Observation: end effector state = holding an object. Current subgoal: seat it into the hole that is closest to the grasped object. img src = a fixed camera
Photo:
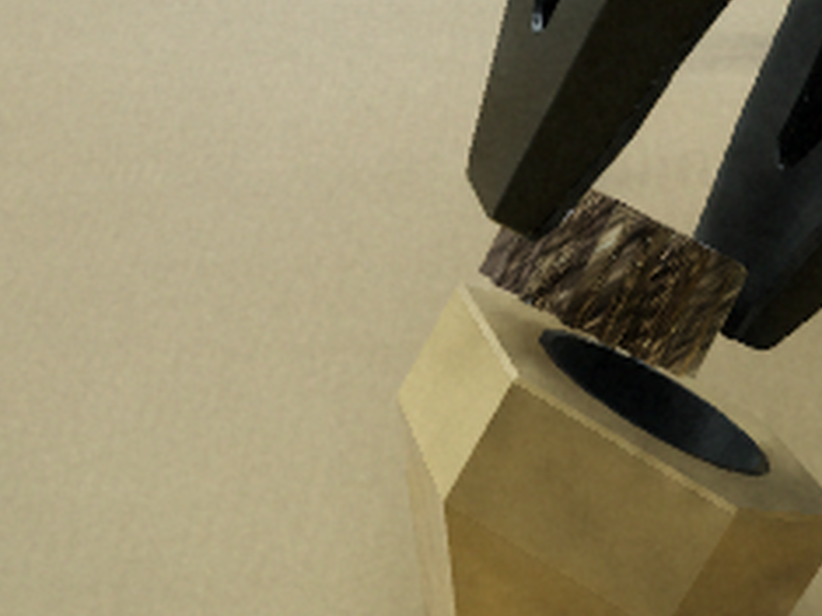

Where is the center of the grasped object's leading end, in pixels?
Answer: x=587, y=324

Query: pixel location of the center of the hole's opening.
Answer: x=656, y=400

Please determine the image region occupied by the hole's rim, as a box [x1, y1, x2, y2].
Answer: [551, 336, 758, 469]

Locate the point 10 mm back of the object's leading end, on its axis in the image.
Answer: x=638, y=221

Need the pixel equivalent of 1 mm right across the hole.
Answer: 11.1

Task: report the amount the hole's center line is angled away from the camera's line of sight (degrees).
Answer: 77 degrees

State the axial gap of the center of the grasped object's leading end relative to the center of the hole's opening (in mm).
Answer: 3.4 mm

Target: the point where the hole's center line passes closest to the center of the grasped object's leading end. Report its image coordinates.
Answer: x=675, y=368

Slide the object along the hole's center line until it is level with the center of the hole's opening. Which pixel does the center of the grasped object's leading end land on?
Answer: x=568, y=357

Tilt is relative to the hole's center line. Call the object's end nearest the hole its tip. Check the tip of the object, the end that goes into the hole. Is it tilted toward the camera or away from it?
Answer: Toward the camera

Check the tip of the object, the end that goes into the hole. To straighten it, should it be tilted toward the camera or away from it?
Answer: Away from it

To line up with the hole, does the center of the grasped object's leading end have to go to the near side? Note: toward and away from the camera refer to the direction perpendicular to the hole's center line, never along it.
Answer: no

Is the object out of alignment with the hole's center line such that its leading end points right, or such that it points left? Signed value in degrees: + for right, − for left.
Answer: 4

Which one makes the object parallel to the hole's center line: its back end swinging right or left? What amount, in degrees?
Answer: right, 4 degrees
